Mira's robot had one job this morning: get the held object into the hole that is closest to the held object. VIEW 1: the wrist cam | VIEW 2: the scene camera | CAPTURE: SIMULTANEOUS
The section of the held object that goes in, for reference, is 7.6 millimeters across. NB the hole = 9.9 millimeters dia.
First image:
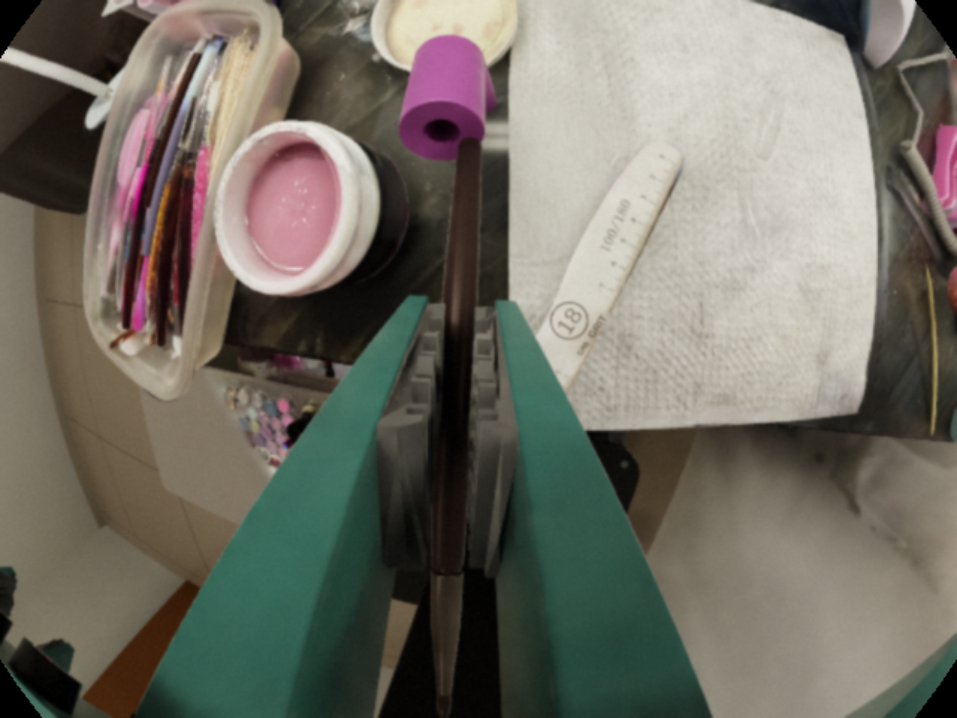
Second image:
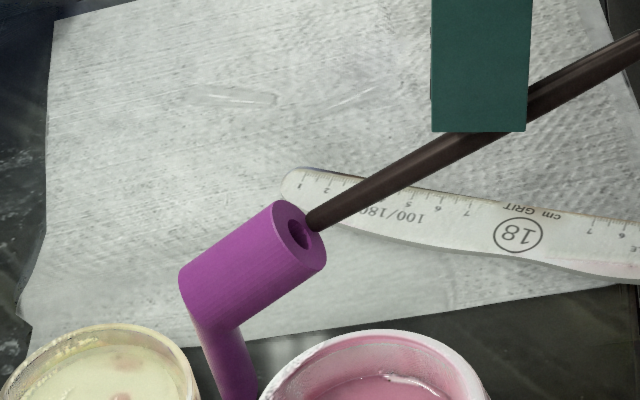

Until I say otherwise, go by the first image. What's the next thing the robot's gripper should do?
Swing the held object's back end 6° nearer to the camera, pivoting on its leading end. Move the held object 8 mm to the left and 3 mm nearer to the camera. Then push it straight in.
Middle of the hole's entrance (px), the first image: (441,132)
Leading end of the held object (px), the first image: (470,141)
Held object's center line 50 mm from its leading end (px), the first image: (458,315)
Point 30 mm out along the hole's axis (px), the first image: (433,221)
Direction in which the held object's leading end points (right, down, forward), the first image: [0.05, -0.99, 0.15]
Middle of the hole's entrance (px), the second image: (299,234)
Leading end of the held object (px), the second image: (309,224)
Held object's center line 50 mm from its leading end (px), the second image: (457,143)
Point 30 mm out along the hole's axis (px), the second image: (382,176)
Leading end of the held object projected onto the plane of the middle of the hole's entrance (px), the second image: (308,224)
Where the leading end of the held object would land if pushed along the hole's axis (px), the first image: (470,141)
